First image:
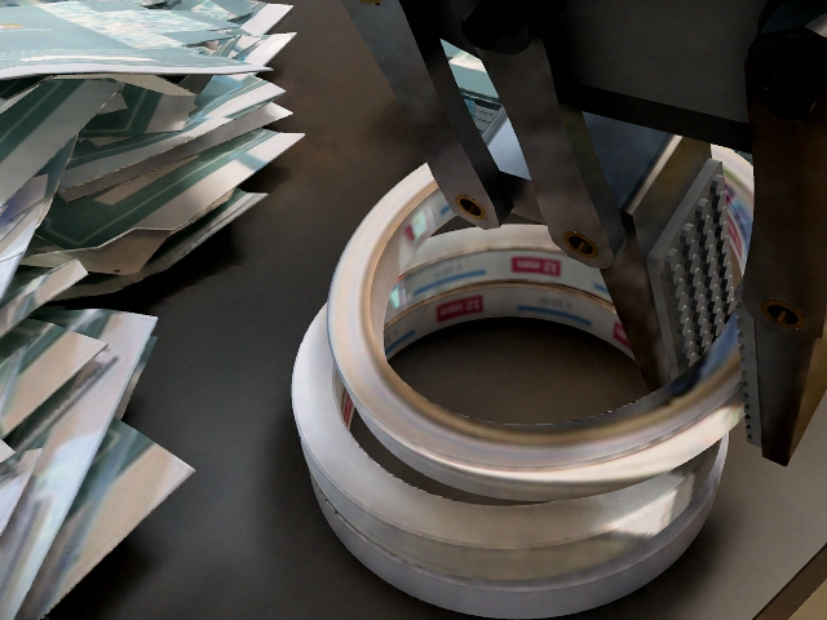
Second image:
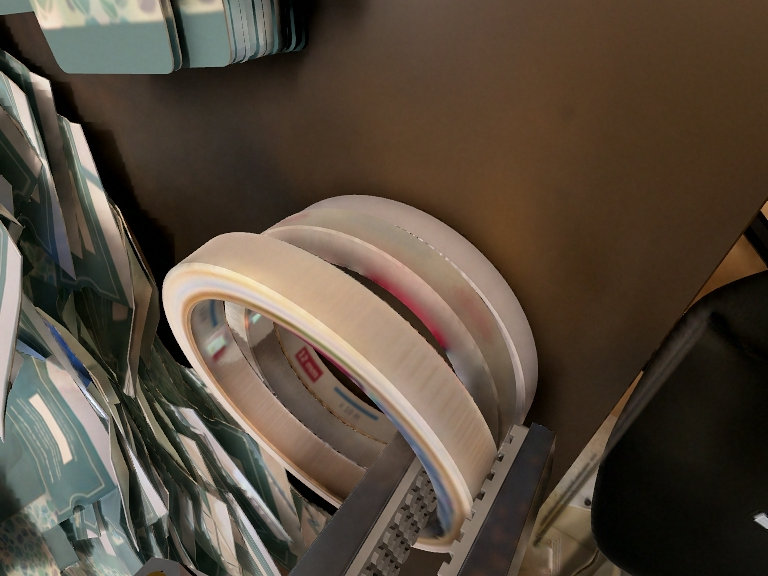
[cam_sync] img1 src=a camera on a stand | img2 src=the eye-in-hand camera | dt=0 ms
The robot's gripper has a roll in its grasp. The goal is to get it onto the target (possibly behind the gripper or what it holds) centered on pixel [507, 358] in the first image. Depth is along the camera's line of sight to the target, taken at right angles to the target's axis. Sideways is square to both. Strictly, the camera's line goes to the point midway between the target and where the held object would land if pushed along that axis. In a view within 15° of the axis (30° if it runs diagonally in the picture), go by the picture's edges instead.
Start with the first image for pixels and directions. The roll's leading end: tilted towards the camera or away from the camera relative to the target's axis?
Away

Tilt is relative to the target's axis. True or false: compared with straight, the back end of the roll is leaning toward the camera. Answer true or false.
true

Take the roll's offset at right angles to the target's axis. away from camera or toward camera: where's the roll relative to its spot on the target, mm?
away from camera, 5.6 mm

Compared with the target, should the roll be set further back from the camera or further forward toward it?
Further forward

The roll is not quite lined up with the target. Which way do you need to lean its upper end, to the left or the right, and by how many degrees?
To the right, 9°

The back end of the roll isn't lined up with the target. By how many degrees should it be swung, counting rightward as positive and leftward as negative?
+9°
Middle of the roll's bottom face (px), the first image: [556, 301]
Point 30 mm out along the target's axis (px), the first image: [507, 254]
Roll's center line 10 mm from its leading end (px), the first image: [549, 270]
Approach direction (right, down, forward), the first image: [0.07, 0.72, 0.69]
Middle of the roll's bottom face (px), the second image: [333, 387]
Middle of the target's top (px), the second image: [344, 379]
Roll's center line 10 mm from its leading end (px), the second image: [307, 417]
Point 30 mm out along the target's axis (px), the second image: [275, 454]
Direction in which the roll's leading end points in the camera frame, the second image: [0.56, -0.61, 0.55]
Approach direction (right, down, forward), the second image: [0.51, -0.50, 0.70]
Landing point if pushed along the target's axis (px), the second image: [359, 359]
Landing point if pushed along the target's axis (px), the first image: [554, 341]
